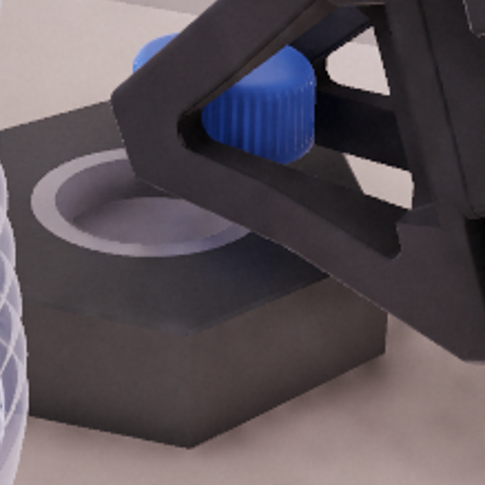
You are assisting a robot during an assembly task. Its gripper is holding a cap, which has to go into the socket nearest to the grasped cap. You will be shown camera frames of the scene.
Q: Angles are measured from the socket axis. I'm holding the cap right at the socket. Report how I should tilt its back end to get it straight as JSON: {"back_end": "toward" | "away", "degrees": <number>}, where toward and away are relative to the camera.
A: {"back_end": "toward", "degrees": 3}

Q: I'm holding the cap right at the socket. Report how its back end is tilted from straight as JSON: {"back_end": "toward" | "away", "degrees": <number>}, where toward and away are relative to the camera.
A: {"back_end": "away", "degrees": 3}

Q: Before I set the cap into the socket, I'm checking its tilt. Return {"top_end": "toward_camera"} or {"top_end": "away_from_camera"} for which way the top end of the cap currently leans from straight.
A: {"top_end": "away_from_camera"}

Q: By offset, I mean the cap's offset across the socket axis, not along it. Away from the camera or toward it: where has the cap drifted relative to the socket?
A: Away from it

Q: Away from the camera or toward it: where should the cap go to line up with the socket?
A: Toward it

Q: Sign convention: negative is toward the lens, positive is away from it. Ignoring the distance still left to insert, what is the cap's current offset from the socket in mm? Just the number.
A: 4

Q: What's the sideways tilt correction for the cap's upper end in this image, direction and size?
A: Left, 2°

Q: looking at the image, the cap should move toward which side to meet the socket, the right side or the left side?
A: the left side

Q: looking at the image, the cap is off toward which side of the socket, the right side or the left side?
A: the right side
